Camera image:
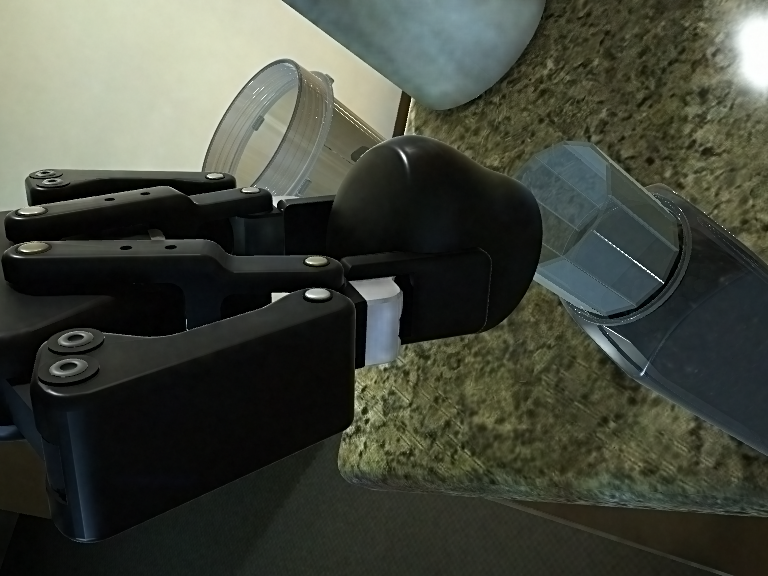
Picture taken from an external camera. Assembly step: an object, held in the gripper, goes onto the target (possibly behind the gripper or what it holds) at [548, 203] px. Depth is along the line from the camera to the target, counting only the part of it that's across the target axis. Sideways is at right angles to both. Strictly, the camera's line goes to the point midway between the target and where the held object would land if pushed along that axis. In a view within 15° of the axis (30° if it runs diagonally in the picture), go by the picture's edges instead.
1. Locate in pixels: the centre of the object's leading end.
x=482, y=255
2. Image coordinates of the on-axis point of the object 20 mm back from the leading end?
x=427, y=235
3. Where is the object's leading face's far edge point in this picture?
x=443, y=225
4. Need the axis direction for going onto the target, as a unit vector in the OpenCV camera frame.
[0.72, 0.37, 0.59]
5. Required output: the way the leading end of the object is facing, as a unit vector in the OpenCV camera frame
[0.81, 0.24, 0.54]
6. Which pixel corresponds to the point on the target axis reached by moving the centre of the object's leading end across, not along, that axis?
x=533, y=192
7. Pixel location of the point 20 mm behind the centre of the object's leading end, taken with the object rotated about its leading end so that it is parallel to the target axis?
x=434, y=225
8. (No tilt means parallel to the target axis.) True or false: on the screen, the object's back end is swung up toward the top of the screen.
False
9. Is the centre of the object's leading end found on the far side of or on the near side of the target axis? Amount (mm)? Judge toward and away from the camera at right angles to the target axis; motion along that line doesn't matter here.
3 mm to the far side
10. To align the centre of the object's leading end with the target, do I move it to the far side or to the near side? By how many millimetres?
3 mm to the near side
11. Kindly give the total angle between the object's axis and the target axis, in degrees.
10
